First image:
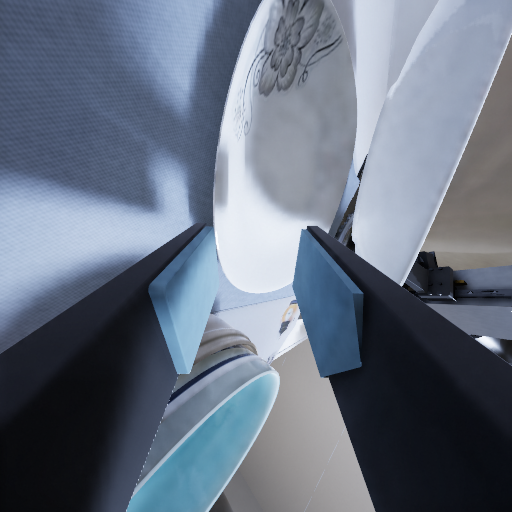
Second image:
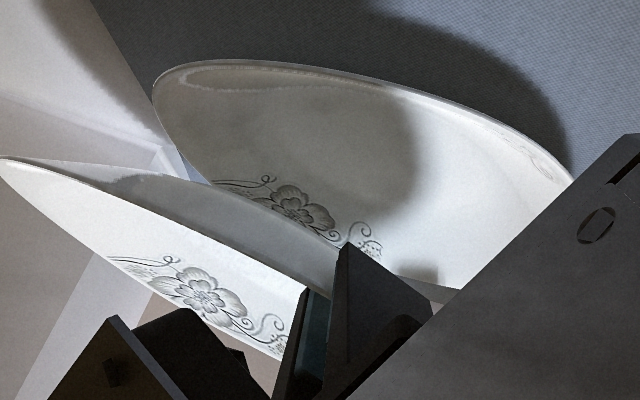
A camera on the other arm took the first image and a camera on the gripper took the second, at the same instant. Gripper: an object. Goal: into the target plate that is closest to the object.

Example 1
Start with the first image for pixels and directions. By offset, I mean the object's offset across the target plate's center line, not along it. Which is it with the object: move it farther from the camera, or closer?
Move it closer to the camera, 26.8 mm.

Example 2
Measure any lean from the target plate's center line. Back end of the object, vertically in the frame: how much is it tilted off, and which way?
4°, up

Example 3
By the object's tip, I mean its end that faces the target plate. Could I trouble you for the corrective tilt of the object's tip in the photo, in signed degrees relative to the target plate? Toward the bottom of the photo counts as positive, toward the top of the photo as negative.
-4°

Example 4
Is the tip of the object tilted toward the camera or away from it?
toward

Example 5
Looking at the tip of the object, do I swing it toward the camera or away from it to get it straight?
Away

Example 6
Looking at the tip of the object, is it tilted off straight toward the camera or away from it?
Toward

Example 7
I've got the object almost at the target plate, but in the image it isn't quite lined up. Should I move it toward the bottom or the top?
bottom

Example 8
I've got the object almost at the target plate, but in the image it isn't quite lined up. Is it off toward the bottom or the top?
top

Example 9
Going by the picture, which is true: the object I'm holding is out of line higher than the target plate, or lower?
higher
